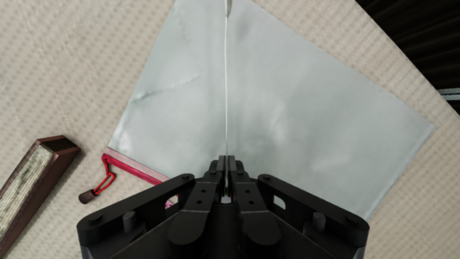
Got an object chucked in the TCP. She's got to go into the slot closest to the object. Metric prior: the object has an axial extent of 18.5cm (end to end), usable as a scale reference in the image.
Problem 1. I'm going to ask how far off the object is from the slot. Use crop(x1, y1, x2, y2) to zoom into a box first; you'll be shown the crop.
crop(190, 130, 290, 230)
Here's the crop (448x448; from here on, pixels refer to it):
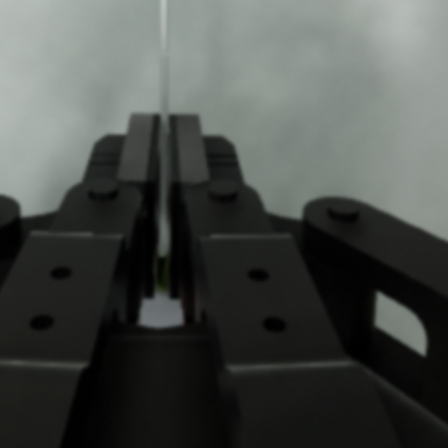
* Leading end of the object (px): (162, 253)
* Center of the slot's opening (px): (161, 269)
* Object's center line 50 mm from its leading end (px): (162, 39)
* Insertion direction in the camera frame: [-0.26, 0.96, 0.13]
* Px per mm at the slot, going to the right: 4.5
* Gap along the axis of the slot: 0.24 cm
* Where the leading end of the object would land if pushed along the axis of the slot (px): (159, 263)
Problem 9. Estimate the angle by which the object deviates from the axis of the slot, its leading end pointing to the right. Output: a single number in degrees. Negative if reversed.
+14
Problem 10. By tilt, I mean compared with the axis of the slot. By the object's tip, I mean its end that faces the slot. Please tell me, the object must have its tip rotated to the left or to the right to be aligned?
To the left.
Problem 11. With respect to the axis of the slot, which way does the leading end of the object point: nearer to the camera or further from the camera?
Further
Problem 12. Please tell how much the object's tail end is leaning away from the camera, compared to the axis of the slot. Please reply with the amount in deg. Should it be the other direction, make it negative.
-4
